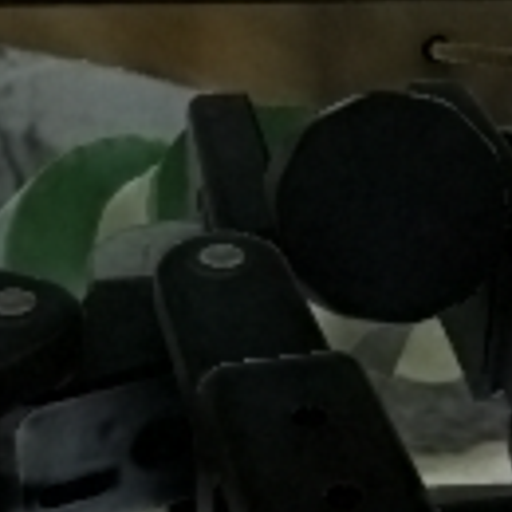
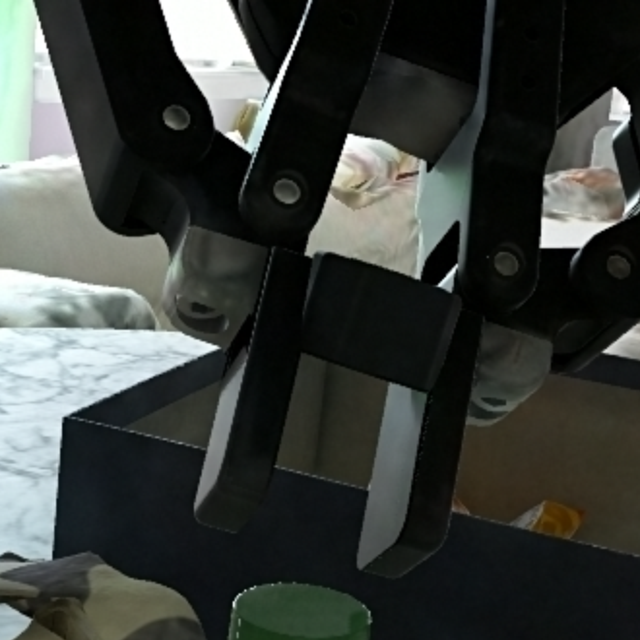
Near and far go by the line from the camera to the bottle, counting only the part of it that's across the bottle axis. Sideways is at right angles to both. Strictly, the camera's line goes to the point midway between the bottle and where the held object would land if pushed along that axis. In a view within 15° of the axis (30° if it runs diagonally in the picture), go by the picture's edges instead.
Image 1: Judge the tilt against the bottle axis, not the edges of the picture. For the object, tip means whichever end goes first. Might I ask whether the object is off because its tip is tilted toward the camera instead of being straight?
No
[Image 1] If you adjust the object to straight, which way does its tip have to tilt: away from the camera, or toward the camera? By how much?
Toward the camera, 17 degrees
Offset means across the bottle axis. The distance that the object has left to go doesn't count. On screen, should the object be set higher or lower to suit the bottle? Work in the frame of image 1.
higher
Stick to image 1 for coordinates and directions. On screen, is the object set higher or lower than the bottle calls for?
lower
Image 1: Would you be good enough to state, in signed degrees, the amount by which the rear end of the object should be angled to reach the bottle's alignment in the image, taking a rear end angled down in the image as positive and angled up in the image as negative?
-4°
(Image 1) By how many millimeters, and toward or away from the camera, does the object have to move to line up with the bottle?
8.7 mm away from the camera.
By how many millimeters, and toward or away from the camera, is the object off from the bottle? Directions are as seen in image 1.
8.7 mm toward the camera.
